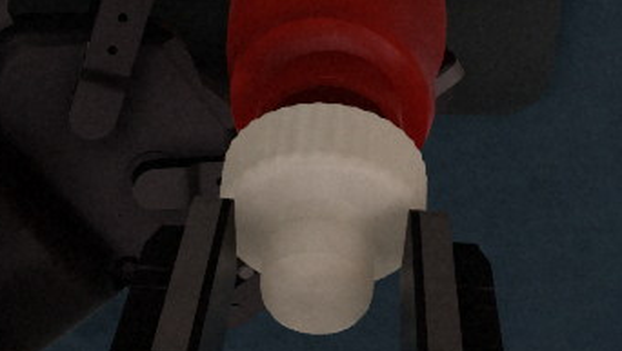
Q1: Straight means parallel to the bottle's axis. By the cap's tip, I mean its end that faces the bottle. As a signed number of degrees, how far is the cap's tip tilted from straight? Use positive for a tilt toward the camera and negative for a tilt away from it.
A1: +14°
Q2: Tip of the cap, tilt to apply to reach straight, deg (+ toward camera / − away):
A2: -14°
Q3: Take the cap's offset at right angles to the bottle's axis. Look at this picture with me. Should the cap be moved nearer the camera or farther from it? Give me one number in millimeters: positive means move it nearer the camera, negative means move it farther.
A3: +2.1 mm
